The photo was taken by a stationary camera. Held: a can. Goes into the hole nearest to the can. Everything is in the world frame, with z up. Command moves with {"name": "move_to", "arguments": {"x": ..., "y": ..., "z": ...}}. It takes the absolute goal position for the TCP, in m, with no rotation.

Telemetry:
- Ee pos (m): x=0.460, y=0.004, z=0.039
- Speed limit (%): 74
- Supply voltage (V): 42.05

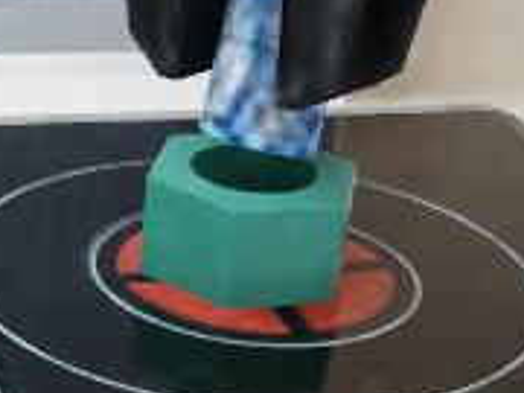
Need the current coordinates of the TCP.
x=0.460, y=0.004, z=0.039
